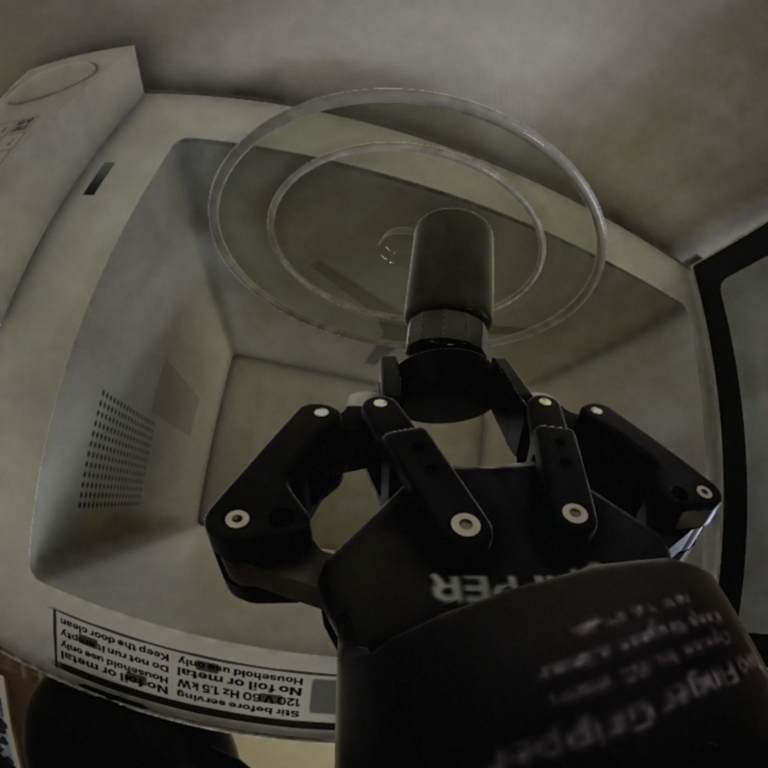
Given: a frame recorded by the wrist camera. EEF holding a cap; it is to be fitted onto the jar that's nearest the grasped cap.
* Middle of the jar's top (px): [445, 355]
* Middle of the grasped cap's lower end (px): [443, 371]
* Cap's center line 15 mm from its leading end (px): [445, 403]
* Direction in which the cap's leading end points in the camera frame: [0.00, -0.90, 0.43]
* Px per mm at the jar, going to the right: 2.2
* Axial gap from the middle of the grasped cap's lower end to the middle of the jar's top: 9 mm
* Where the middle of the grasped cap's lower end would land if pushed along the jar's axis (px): [444, 351]
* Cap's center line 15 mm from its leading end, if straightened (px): [440, 404]
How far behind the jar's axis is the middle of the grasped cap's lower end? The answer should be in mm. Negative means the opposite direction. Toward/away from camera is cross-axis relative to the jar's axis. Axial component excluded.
-4
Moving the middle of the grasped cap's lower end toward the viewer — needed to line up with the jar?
No
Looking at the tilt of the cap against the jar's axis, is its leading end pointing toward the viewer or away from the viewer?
Away
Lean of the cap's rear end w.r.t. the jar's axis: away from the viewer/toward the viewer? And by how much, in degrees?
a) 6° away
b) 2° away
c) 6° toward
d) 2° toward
c
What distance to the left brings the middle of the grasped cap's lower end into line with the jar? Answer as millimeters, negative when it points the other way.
-1
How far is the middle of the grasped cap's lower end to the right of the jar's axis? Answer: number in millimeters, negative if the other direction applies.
-1
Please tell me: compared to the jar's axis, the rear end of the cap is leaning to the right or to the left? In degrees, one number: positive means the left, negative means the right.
-9
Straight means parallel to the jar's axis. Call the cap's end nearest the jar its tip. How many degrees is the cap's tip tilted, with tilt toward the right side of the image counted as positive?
-9°
